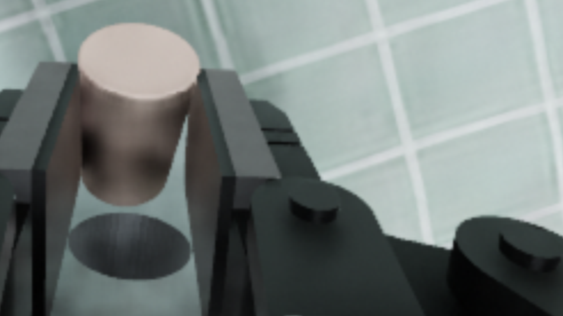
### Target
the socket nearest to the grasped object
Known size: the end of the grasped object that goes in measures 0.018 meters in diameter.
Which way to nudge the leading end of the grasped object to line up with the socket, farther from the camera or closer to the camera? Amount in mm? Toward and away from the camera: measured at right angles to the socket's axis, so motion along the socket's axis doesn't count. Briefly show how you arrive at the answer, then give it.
Leading end at [123, 172], socket at [130, 243]
Gap along the axis ≈ 9.8 mm
Pushed straight in, it lands at [117, 221]
Its miss has a component of 20.1 px farther from the camera
Scale that way ≈ 2.9 px/mm
Offset = 20.1 / 2.9 = 6.9 mm
Final answer: closer, 6.9 mm

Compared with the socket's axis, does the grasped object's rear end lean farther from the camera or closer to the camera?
closer

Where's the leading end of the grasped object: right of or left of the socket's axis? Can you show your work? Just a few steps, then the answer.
Leading end at [123, 172], socket at [130, 243]
Gap along the axis ≈ 9.8 mm
Pushed straight in, it lands at [117, 221]
Its miss has a component of 15.0 px left
Scale that way ≈ 5.57 px/mm
Offset = 15.0 / 5.57 = 2.7 mm
Final answer: left

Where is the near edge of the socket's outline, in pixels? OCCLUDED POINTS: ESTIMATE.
[126, 279]

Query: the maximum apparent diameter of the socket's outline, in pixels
123 px

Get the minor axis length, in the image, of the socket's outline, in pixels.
67 px

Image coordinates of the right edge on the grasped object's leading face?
[167, 178]

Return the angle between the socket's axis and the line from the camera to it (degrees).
60°

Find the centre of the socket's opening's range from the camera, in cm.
11.4 cm

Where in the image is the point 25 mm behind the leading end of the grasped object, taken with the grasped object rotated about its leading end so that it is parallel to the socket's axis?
[140, 39]
